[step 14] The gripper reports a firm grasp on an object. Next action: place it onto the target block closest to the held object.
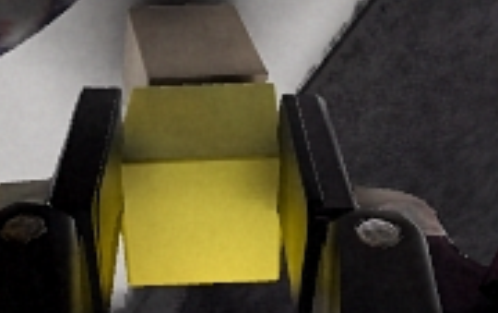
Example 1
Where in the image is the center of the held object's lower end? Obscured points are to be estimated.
(204, 143)
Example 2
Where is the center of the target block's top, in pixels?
(204, 116)
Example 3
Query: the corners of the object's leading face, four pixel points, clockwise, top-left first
(129, 85), (274, 80), (272, 196), (141, 201)
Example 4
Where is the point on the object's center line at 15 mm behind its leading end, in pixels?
(205, 183)
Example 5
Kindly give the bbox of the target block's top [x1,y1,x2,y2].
[140, 72, 270, 158]
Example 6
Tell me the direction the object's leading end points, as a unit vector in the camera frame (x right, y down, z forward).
[-0.04, -0.55, 0.83]
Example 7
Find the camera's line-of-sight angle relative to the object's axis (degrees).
32
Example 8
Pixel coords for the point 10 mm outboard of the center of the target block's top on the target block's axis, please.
(217, 145)
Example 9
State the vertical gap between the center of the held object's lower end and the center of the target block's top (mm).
7
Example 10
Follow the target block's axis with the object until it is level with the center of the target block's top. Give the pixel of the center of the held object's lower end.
(196, 123)
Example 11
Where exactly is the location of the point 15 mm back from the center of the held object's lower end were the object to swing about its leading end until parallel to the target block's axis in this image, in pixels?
(224, 192)
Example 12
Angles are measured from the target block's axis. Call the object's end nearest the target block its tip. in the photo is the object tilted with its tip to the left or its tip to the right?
right
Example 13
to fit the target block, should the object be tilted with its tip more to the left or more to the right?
left
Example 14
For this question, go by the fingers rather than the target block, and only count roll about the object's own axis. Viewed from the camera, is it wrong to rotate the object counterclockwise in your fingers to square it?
Yes
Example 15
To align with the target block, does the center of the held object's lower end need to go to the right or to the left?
right
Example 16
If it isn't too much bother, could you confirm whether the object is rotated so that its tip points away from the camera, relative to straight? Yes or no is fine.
Yes
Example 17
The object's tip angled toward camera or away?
away
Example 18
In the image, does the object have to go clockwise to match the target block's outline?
Yes.
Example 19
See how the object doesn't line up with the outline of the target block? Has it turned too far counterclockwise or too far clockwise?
counterclockwise
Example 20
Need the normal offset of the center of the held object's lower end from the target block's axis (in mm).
3
